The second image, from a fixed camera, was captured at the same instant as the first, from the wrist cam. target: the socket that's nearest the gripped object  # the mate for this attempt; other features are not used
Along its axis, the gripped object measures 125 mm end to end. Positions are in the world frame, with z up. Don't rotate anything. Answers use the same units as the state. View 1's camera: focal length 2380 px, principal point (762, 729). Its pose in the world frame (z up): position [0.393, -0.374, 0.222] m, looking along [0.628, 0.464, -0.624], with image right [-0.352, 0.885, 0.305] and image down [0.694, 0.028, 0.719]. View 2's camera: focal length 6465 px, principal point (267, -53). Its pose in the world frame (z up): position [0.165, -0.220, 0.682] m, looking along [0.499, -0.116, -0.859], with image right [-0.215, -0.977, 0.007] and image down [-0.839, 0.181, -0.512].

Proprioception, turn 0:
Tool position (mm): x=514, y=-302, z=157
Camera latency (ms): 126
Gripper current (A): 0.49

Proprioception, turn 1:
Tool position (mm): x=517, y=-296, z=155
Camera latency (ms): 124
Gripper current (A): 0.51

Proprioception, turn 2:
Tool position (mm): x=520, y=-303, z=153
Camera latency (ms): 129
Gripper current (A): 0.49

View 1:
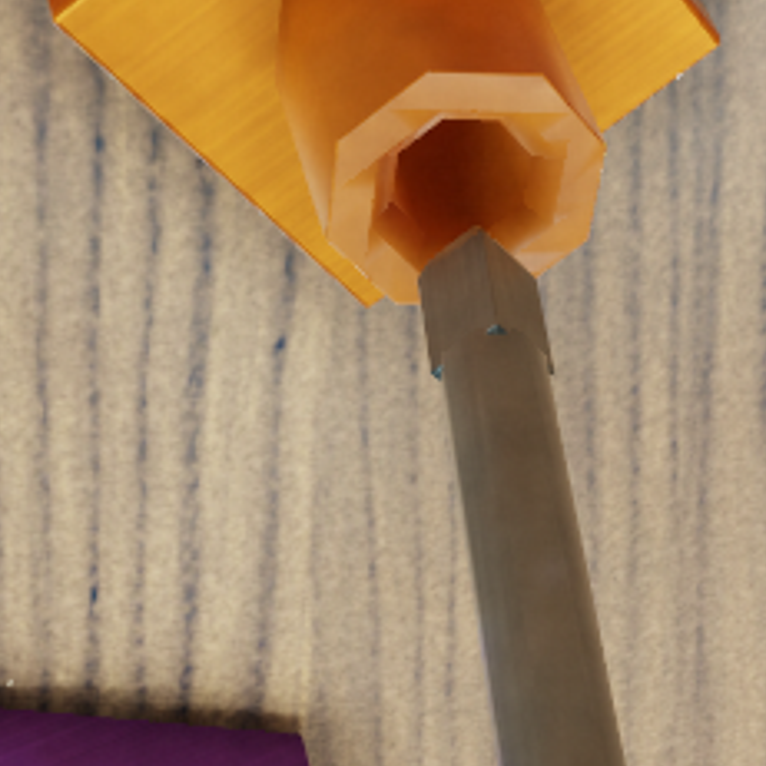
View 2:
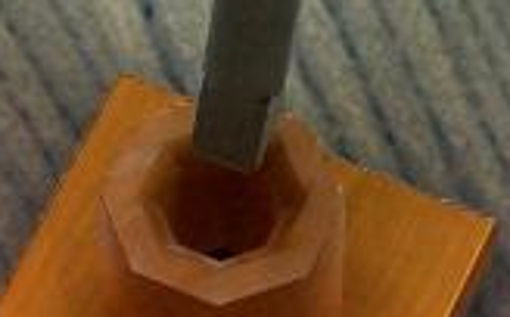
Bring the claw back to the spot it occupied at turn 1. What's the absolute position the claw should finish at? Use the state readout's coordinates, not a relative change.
x=517, y=-296, z=155
